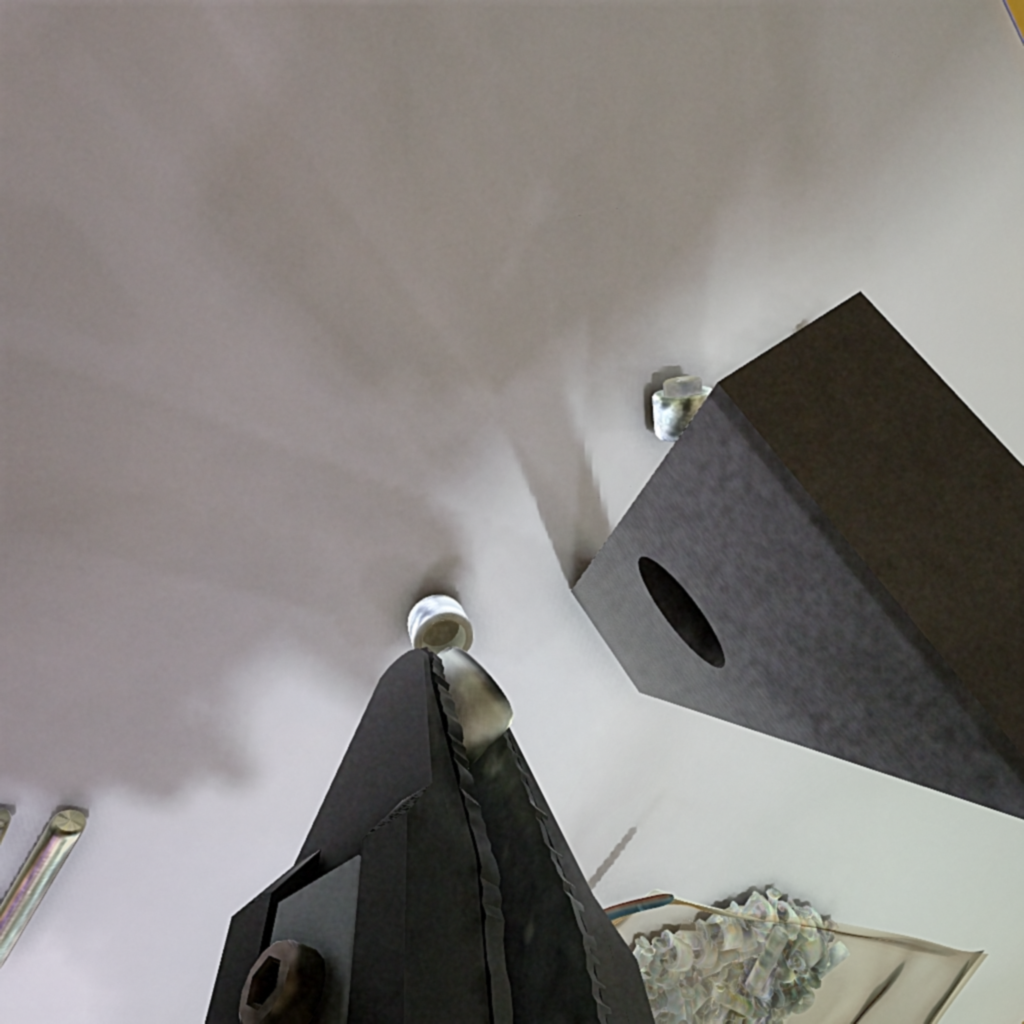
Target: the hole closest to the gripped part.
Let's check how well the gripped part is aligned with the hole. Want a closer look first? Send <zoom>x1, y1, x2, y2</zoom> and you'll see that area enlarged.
<zoom>260, 220, 760, 720</zoom>
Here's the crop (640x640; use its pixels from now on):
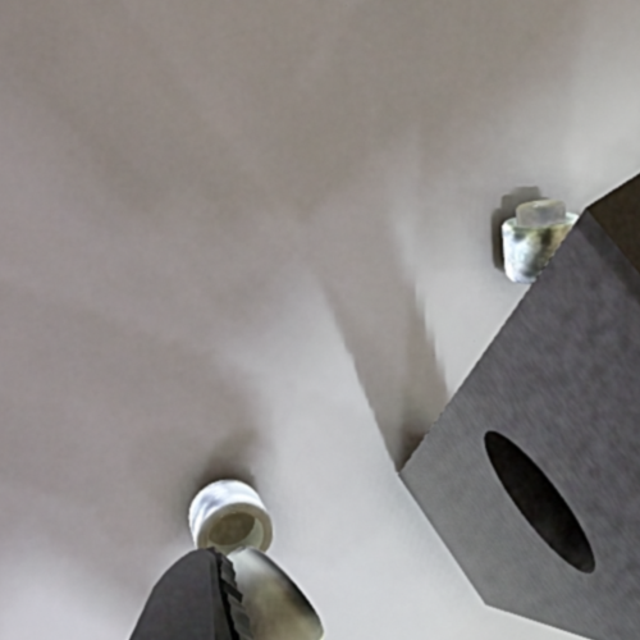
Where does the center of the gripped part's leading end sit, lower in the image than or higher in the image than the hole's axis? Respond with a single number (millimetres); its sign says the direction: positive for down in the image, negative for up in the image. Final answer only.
-7.2
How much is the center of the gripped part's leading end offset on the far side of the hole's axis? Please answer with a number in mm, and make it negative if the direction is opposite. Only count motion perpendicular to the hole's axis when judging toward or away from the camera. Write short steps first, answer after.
Leading end at (288, 586), hole at (536, 500)
Gap along the axis ≈ 26.9 mm
Pushed straight in, it lands at (477, 460)
Its miss has a component of 23.6 px away from the camera
Scale that way ≈ 2.12 px/mm
Offset = 23.6 / 2.12 = 11.1 mm
Answer: 11.1
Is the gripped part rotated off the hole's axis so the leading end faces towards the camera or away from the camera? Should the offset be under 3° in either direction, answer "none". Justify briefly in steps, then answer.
If it were straight, the gripped part would be seen about 94° from end-on
It's seen about 81° from end-on
Its rear end leans 94 - 81 = 13° towards the camera, so its leading end points away from the camera
Answer: away
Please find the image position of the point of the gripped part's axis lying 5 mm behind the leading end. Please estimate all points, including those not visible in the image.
(256, 616)
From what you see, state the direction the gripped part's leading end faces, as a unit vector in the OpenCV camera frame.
[0.73, -0.58, 0.36]
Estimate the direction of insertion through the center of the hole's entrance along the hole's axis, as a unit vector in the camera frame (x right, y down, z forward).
[0.84, -0.53, 0.11]
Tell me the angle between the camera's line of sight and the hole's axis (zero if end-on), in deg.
75°
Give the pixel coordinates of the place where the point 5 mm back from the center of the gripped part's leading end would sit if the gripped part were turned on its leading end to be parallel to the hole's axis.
(252, 611)
